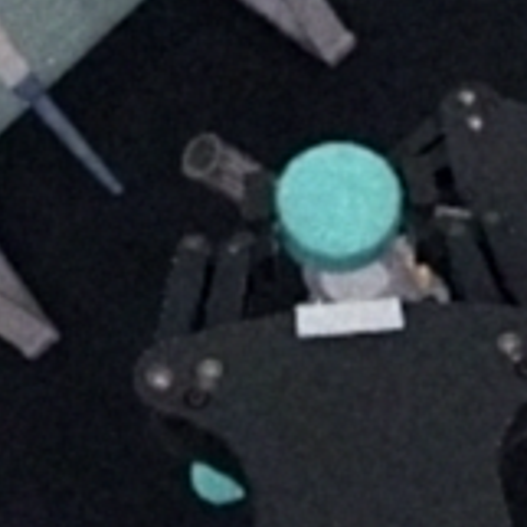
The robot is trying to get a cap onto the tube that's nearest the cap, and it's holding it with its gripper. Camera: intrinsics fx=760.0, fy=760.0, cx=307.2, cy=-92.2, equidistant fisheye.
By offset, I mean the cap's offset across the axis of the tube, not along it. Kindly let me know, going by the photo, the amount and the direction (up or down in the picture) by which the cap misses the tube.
Up, 7.1 mm
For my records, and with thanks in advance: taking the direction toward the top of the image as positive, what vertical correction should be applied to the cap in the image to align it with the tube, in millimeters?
-7.1 mm
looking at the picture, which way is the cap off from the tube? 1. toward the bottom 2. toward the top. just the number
2
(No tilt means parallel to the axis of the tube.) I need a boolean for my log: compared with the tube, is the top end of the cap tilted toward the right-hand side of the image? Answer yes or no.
yes
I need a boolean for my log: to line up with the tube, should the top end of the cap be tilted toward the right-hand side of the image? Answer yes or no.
no
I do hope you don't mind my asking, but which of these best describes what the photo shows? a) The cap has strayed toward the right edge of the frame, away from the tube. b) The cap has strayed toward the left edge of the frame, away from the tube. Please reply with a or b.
a
